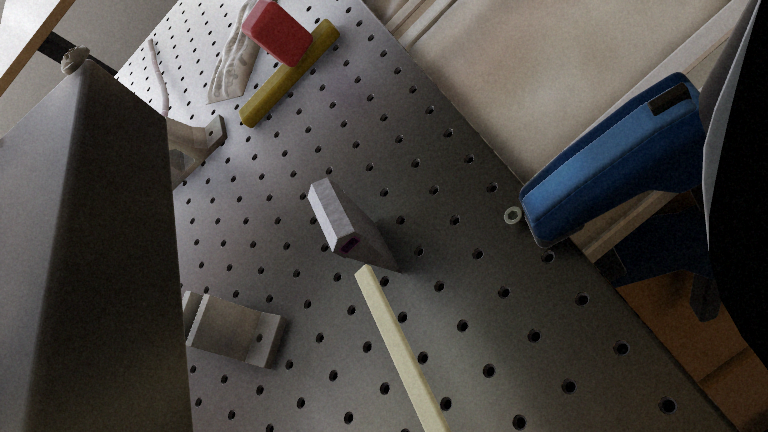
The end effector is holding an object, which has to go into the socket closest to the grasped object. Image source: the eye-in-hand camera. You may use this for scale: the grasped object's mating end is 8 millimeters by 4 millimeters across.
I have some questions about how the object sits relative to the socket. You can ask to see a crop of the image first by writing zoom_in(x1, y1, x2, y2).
zoom_in(290, 170, 420, 300)
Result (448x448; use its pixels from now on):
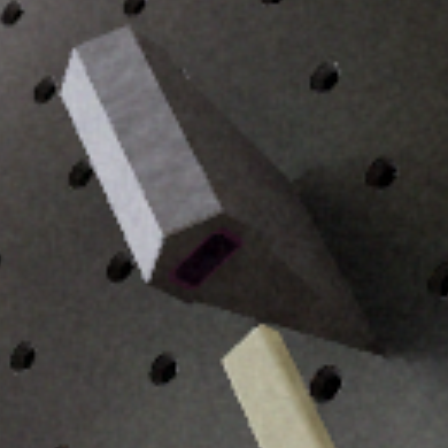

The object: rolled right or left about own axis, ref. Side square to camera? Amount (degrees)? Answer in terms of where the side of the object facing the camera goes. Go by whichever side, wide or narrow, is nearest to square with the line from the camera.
27° left

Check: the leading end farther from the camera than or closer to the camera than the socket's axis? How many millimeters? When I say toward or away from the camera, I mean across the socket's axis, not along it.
5.2 mm closer

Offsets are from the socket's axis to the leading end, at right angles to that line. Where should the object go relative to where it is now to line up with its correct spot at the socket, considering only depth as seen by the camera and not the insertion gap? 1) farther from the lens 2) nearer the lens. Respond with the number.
1

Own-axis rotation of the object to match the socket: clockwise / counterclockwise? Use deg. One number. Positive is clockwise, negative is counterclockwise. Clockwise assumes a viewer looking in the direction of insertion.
1

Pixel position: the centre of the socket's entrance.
x=205, y=259

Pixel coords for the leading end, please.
x=249, y=344

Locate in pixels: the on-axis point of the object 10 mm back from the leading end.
x=275, y=400

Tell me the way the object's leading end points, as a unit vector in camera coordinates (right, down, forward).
[-0.35, -0.63, 0.69]

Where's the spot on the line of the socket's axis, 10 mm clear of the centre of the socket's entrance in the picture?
x=229, y=309

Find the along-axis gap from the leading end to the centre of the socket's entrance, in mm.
21.2

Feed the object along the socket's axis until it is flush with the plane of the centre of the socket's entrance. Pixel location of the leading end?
x=196, y=236

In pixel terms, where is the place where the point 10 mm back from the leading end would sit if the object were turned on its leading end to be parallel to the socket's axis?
x=276, y=400

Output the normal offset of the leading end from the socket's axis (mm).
5.2
